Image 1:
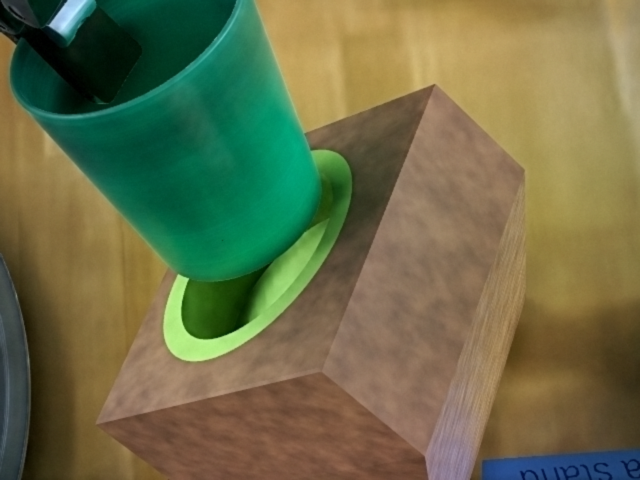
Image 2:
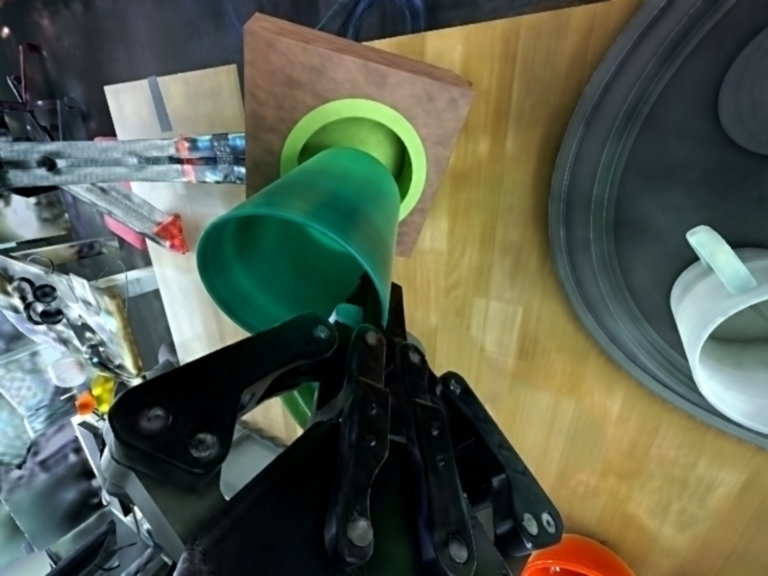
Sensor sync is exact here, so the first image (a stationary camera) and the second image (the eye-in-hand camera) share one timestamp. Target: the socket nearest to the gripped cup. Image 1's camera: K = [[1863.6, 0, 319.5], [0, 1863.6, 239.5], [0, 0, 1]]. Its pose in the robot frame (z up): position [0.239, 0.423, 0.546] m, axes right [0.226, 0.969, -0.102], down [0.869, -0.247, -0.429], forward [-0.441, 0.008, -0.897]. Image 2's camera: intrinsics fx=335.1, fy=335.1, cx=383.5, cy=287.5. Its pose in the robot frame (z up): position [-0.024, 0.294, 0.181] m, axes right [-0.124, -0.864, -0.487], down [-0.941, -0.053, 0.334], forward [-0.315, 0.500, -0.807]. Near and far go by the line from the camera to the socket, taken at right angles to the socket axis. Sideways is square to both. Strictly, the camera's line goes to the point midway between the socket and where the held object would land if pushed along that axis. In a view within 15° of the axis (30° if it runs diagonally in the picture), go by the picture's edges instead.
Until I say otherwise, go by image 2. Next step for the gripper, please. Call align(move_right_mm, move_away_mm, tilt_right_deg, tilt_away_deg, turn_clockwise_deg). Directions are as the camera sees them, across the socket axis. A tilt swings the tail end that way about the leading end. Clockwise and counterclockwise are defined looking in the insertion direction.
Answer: align(3.9, -4.7, 20, 4, 0)
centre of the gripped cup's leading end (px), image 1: (242, 217)
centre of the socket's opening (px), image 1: (255, 253)
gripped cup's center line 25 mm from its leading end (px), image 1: (208, 163)
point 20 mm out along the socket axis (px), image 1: (211, 215)
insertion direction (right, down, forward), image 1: [0.67, 0.58, 0.45]
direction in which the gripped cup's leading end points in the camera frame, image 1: [0.38, 0.66, 0.65]
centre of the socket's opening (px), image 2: (355, 178)
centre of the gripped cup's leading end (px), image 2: (351, 196)
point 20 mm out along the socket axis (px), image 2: (358, 196)
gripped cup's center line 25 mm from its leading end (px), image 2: (337, 220)
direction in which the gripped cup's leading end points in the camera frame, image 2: [0.21, -0.67, 0.72]
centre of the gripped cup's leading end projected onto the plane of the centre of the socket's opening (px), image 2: (350, 187)
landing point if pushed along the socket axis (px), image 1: (265, 237)
